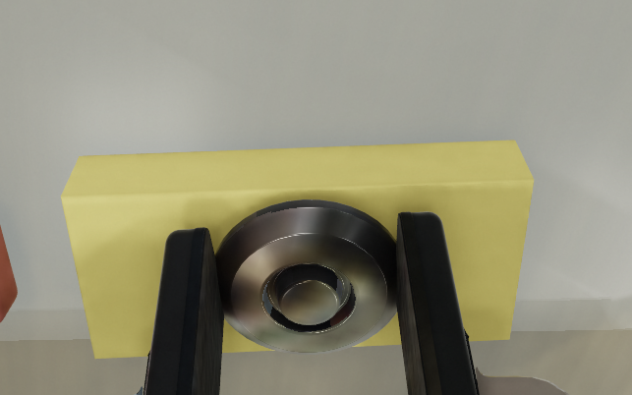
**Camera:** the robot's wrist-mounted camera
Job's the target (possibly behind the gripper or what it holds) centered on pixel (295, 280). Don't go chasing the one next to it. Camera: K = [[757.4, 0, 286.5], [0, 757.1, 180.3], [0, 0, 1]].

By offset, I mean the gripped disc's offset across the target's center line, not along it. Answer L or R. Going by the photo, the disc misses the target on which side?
R

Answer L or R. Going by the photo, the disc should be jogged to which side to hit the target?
L

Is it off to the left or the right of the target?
right

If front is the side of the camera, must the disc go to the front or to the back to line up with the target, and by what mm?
To the back, 2.5 mm.

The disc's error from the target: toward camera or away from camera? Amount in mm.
Toward camera, 2.5 mm.
